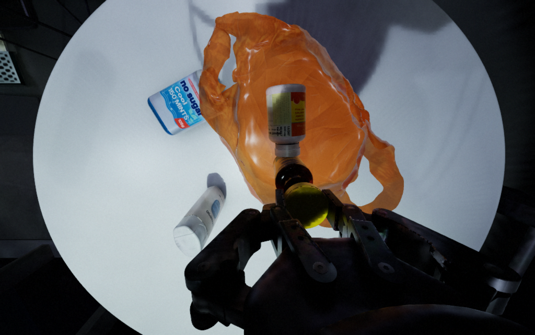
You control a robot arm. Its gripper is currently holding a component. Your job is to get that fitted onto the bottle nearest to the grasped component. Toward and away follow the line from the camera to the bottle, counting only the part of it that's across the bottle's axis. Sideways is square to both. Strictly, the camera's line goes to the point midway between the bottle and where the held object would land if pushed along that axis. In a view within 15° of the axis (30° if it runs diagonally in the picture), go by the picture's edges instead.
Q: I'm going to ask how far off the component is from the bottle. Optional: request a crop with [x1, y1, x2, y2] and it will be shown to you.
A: [250, 150, 350, 250]
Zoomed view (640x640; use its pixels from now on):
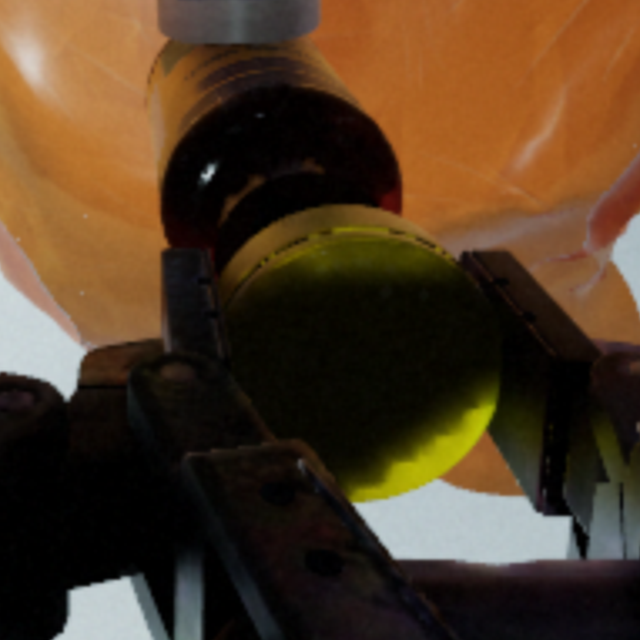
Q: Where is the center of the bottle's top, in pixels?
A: (302, 255)
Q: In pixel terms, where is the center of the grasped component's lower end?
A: (338, 331)
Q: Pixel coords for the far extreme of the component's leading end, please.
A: (382, 440)
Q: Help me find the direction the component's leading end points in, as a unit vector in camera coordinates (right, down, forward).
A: [0.00, -0.24, 0.97]
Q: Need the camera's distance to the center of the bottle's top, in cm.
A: 19.9 cm
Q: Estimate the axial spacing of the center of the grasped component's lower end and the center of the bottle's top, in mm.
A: 36.0
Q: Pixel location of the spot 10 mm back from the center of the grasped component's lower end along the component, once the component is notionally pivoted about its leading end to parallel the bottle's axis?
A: (352, 366)
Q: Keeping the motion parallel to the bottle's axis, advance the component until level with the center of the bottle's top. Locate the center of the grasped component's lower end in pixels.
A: (297, 232)
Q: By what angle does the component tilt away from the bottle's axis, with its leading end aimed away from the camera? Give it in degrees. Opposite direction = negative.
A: 4
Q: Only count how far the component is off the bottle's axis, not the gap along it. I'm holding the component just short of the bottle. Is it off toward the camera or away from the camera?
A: It's off toward the camera.
